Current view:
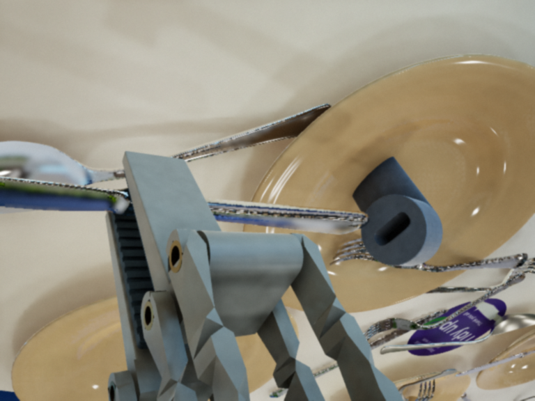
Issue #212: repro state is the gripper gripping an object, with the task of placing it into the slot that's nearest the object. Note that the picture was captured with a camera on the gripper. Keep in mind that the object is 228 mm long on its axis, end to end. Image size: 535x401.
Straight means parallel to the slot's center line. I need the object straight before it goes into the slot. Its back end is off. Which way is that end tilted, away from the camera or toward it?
Away from the camera.

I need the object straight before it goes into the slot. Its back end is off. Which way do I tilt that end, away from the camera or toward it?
Toward the camera.

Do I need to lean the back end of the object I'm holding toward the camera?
Yes.

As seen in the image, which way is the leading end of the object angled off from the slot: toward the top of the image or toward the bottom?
top

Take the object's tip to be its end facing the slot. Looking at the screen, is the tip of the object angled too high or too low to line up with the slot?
Too high

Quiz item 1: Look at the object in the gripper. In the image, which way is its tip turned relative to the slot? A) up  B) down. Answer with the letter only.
A

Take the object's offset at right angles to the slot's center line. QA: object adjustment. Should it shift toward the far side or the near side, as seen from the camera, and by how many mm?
Near side, 1.7 mm
